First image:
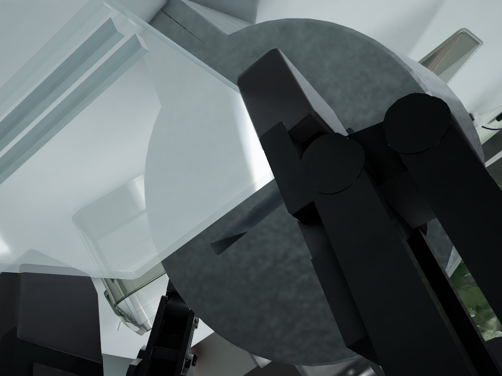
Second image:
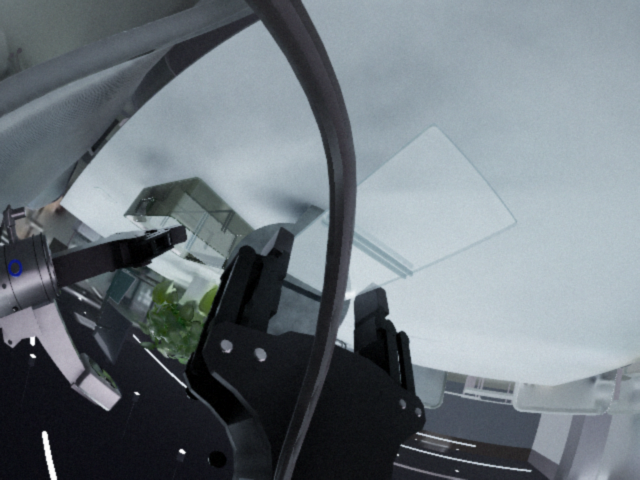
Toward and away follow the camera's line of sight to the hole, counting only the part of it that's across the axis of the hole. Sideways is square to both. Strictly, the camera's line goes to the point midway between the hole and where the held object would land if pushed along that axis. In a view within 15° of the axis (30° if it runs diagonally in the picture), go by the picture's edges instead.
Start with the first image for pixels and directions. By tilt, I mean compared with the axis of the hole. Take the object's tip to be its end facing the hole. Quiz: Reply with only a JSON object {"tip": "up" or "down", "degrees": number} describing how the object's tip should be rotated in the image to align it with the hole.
{"tip": "up", "degrees": 15}

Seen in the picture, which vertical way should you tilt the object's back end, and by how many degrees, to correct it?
Down, 15°

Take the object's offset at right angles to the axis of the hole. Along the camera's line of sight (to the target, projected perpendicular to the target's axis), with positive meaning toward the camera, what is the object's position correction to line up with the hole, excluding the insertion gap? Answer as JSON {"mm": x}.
{"mm": -2.4}

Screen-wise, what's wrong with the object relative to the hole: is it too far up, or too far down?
It's too far down on the screen.

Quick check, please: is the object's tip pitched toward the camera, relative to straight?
No

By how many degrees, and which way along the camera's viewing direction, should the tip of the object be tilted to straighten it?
4° toward the camera

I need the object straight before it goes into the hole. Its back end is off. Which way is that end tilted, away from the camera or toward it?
Toward the camera.
